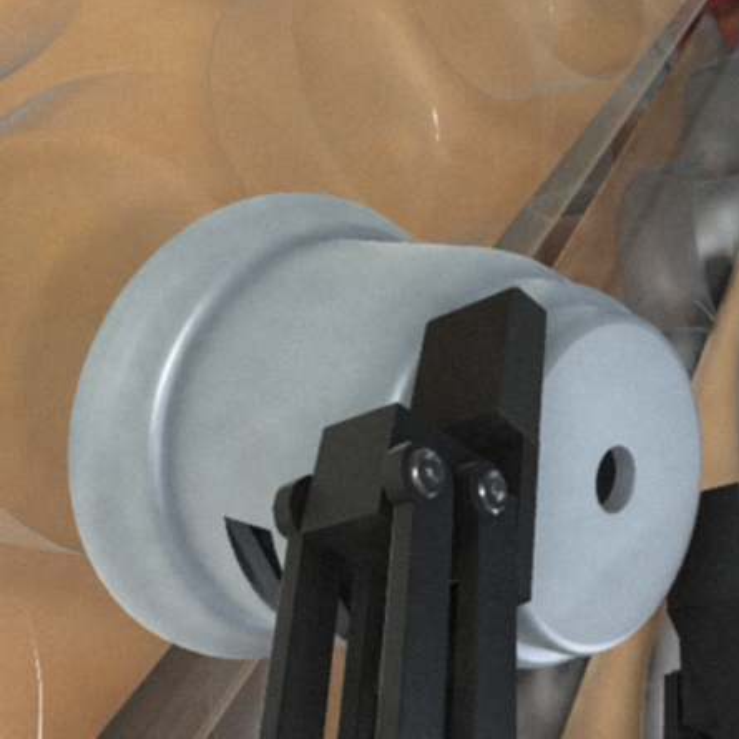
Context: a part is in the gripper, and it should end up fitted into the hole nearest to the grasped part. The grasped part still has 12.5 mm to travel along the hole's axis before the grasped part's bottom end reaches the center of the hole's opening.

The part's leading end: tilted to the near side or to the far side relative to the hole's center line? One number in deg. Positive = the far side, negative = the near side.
5.5

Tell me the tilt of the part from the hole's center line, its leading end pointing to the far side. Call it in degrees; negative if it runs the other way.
5.5

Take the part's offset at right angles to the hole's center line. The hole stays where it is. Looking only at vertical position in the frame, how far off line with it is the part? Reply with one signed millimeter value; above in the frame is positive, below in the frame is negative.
-26.4 mm

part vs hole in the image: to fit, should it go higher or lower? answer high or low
high

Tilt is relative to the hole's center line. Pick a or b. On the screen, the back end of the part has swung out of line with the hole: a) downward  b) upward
a

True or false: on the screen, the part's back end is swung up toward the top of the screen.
False

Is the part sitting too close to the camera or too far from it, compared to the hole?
Too far

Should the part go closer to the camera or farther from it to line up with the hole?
Closer

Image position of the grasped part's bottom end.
[297, 415]

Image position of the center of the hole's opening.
[192, 303]

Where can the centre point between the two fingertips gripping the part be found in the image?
[610, 432]

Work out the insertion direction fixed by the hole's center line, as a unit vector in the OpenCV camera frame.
[-0.78, 0.21, 0.59]

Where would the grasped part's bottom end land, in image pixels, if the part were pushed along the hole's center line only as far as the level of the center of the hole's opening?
[260, 419]
